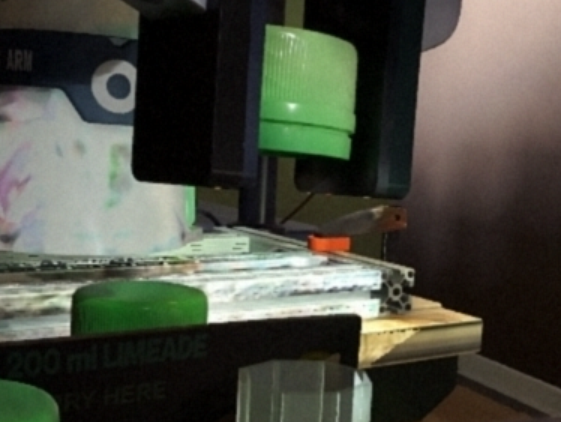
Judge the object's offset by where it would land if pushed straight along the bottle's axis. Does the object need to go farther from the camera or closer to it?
Closer to the camera, by 11.4 mm.
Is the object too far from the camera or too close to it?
Too far from the camera, by 11.4 mm.
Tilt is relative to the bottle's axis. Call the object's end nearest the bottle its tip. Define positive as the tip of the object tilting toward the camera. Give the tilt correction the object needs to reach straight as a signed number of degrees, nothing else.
-4
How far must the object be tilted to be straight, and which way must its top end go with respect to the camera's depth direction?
4 degrees, top end toward the camera
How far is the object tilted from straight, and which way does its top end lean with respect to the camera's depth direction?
4 degrees, top end away from the camera
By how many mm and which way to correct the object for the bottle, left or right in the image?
7.1 mm right
